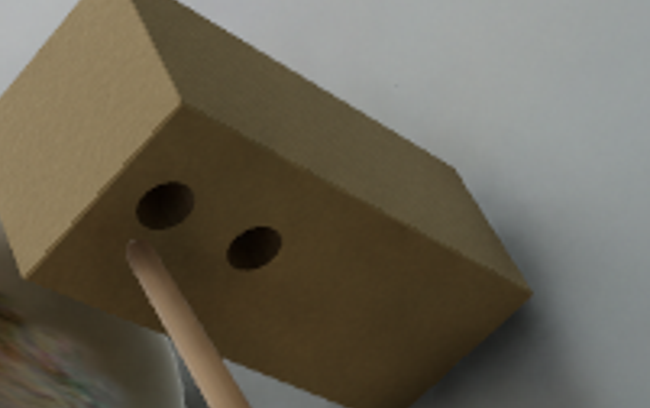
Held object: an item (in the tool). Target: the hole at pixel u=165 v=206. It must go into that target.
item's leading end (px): [135, 245]
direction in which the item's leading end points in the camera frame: [-0.37, -0.65, 0.67]
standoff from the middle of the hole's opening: 2.1 mm
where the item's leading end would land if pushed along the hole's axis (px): [130, 234]
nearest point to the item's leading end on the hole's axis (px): [170, 216]

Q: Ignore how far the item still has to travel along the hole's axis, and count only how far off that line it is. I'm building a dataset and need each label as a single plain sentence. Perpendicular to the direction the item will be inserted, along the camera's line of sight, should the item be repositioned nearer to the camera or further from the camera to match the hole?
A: It should be repositioned nearer to the camera.

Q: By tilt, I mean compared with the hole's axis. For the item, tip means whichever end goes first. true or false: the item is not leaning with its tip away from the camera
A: false
